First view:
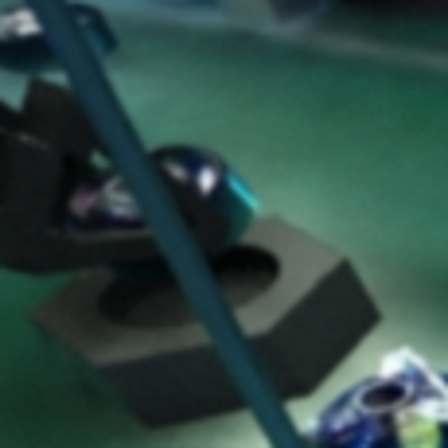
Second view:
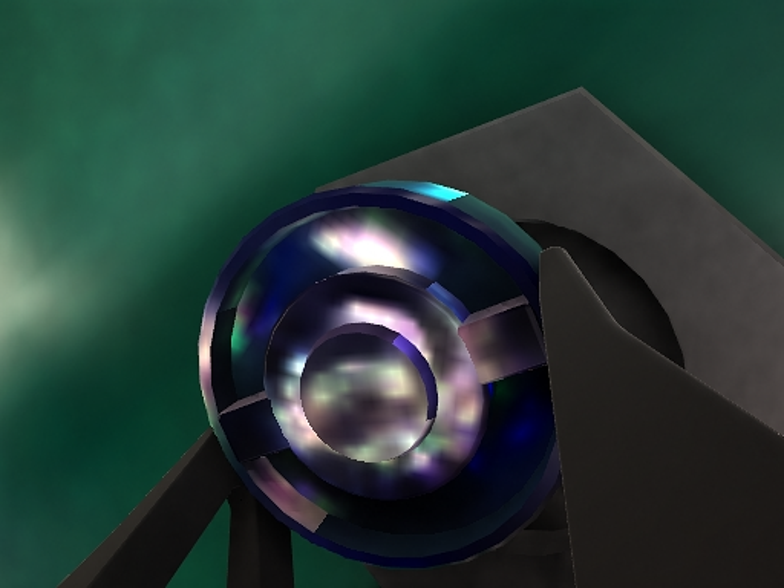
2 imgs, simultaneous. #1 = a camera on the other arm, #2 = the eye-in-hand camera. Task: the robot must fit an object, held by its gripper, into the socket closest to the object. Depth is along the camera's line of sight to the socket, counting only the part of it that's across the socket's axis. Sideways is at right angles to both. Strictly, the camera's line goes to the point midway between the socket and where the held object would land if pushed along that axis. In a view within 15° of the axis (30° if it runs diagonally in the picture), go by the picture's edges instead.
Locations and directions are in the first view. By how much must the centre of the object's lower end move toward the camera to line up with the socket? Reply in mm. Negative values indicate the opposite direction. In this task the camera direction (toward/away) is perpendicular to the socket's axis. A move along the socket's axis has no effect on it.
+14

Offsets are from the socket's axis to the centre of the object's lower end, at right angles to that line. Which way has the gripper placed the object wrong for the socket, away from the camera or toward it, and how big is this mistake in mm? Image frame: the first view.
Away from the camera, 14 mm.

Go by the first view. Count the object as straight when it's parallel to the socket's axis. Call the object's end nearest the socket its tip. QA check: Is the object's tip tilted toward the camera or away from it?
The tip is tilted 4° away from the camera.

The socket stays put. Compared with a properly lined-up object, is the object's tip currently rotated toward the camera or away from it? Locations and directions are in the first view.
The tip is rotated 4° away from the camera.

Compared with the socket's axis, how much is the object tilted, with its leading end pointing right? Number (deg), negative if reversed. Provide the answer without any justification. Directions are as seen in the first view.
+11

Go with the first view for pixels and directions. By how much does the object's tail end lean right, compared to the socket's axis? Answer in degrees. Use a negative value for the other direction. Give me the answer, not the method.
-11

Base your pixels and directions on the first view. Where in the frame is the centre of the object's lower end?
(179, 229)

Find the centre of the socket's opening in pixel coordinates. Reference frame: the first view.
(191, 284)

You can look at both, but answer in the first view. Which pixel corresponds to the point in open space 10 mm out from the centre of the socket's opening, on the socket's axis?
(176, 263)

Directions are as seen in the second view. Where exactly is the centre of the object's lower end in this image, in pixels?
(404, 355)

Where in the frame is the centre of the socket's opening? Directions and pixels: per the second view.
(503, 387)

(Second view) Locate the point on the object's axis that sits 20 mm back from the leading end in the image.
(368, 392)

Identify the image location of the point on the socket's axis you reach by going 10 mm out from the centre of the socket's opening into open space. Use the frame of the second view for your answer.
(490, 395)

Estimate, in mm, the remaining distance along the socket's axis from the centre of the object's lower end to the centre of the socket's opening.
16 mm

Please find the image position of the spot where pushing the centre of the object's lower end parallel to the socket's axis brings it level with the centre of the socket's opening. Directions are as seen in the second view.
(433, 346)

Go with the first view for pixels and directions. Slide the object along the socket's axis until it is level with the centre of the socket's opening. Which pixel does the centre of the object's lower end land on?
(203, 263)
